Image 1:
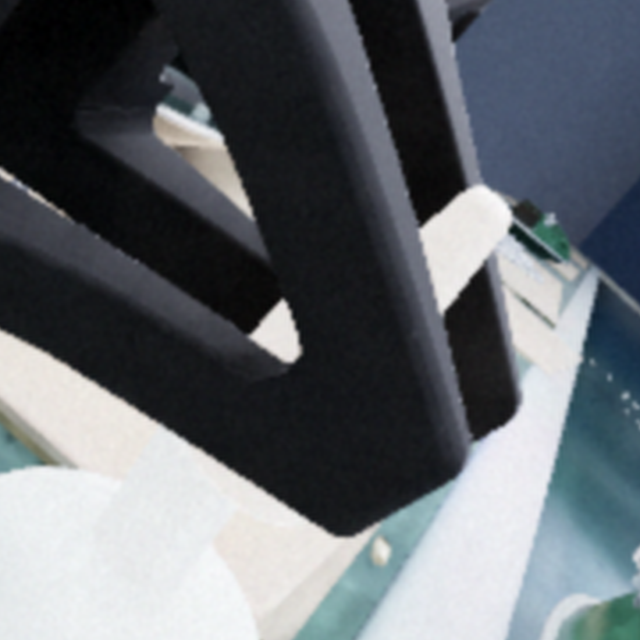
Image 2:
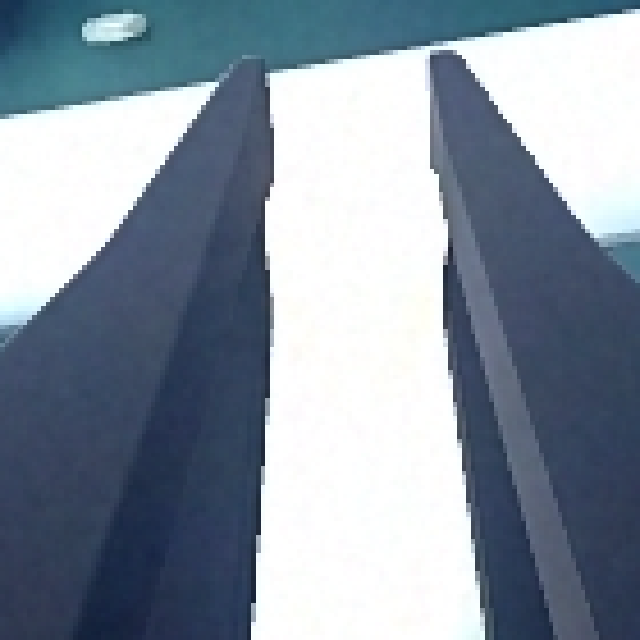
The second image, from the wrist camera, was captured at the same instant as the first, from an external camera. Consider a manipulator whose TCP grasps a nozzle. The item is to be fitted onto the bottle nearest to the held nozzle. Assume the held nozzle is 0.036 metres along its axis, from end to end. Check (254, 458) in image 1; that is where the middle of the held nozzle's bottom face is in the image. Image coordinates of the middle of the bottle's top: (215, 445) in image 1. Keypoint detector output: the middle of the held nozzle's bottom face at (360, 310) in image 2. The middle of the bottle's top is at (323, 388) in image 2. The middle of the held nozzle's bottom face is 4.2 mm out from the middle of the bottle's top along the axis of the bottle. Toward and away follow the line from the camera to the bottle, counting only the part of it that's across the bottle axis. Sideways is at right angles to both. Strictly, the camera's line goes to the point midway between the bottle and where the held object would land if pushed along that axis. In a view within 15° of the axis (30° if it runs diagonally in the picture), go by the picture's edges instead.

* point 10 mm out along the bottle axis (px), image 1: (266, 377)
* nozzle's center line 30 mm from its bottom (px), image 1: (454, 252)
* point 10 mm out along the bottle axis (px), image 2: (302, 354)
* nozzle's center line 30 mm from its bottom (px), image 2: (342, 131)
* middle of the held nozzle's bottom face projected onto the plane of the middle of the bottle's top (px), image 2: (367, 325)
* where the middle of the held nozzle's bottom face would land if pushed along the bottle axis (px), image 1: (232, 487)
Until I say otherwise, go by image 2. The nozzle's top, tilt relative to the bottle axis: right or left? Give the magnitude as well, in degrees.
right, 9°
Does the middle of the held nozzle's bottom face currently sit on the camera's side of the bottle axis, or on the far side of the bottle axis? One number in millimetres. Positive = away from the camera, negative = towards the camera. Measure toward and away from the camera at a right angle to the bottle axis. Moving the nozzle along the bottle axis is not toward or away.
2.5
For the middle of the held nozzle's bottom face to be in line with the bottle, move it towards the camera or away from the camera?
towards
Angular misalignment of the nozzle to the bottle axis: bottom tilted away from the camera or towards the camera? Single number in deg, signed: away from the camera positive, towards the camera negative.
-2
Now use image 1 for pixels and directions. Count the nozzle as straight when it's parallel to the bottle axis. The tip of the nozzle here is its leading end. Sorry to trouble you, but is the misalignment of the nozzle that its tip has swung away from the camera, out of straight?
Yes
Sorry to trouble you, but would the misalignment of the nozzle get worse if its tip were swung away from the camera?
Yes
